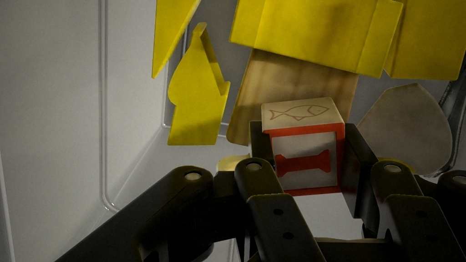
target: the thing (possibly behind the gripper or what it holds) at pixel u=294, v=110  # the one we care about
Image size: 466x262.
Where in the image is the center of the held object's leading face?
(298, 131)
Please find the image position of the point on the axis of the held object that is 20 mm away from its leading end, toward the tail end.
(302, 150)
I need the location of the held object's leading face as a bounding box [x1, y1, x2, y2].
[260, 95, 334, 164]
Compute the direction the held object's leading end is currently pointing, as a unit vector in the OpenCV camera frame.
[0.06, -0.38, 0.92]
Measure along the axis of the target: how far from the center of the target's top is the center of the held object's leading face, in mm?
13.8 mm
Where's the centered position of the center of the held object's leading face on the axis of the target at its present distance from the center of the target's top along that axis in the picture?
(296, 123)
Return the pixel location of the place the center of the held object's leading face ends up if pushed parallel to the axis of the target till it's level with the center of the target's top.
(296, 118)
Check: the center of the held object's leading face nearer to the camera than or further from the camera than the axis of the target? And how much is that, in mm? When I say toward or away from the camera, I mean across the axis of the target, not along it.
4.1 mm further
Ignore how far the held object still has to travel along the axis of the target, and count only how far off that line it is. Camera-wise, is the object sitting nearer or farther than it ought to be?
farther
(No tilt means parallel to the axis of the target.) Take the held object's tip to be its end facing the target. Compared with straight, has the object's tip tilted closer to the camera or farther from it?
Farther from the camera.
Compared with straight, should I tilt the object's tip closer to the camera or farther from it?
Closer to the camera.
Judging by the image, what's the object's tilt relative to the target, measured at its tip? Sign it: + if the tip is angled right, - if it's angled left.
-2°
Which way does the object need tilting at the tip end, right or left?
Right
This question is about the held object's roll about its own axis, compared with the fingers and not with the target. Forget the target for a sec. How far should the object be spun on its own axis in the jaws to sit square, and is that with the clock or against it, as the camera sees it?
8 degrees with the clock
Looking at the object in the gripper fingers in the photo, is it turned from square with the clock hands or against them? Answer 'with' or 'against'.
against
